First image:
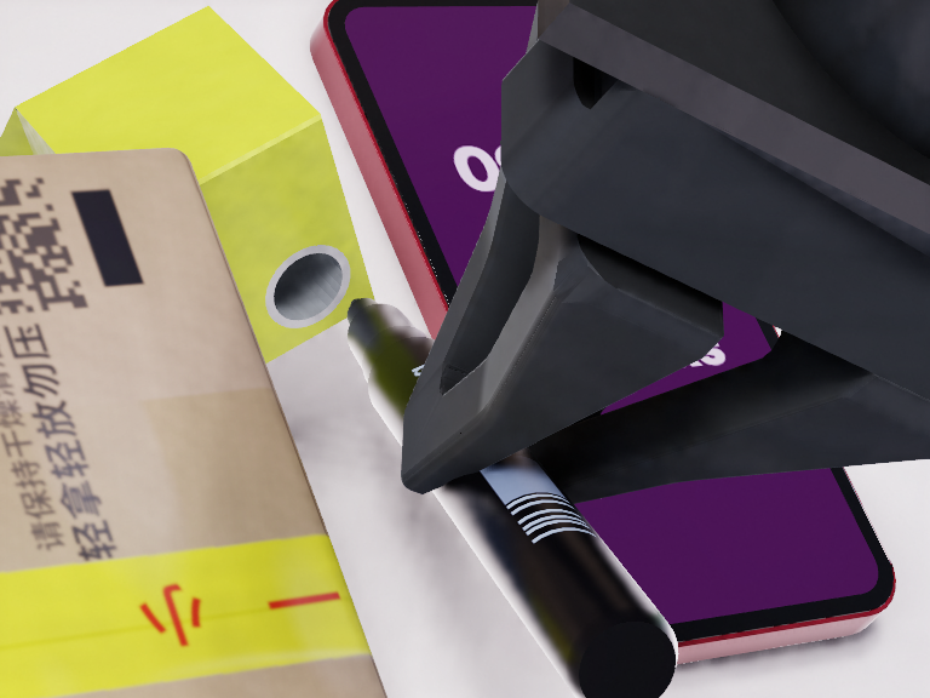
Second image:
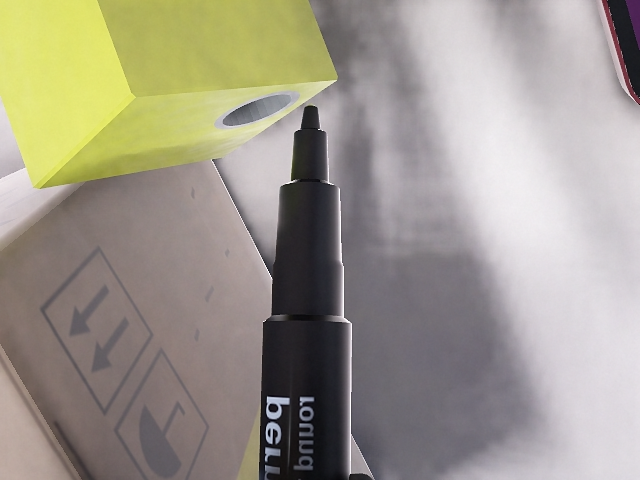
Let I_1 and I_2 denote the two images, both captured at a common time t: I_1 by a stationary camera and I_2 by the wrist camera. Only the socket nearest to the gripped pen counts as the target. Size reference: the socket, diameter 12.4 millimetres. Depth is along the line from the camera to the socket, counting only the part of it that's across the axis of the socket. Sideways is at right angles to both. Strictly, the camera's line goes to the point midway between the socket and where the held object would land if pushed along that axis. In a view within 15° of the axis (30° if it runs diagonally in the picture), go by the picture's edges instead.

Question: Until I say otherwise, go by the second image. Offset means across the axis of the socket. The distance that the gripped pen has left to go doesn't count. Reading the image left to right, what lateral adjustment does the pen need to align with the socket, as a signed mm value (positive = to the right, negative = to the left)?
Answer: -8.9 mm
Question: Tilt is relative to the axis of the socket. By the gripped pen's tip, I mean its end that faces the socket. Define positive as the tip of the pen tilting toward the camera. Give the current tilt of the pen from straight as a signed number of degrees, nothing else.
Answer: -7.6
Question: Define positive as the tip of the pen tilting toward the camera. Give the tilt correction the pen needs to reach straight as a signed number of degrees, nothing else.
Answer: 7.6
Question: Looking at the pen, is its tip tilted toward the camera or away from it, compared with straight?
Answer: away
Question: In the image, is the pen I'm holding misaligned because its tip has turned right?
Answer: Yes
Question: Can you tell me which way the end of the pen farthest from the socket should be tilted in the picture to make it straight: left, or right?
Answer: Right
